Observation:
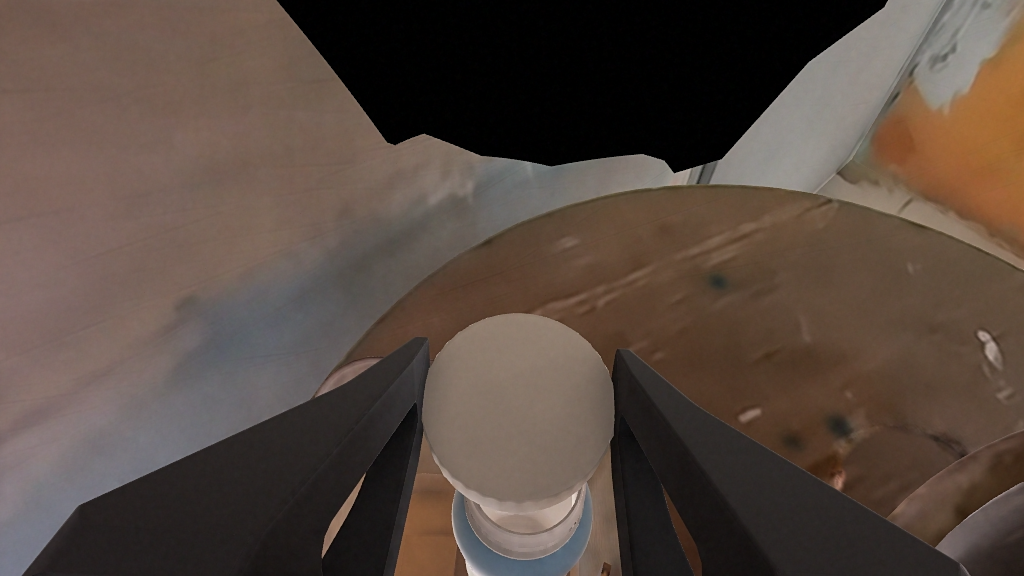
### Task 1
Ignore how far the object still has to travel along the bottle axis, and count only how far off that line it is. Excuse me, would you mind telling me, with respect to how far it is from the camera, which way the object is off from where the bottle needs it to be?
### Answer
Too near the camera
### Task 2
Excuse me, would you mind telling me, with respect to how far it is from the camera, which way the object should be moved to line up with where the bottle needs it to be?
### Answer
Farther from the camera
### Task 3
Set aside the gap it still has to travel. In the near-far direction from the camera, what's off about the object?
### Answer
It's too near the camera.
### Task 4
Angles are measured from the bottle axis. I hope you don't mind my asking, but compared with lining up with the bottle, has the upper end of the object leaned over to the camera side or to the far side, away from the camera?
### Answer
Camera side
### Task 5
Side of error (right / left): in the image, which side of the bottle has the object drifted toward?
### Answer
Left
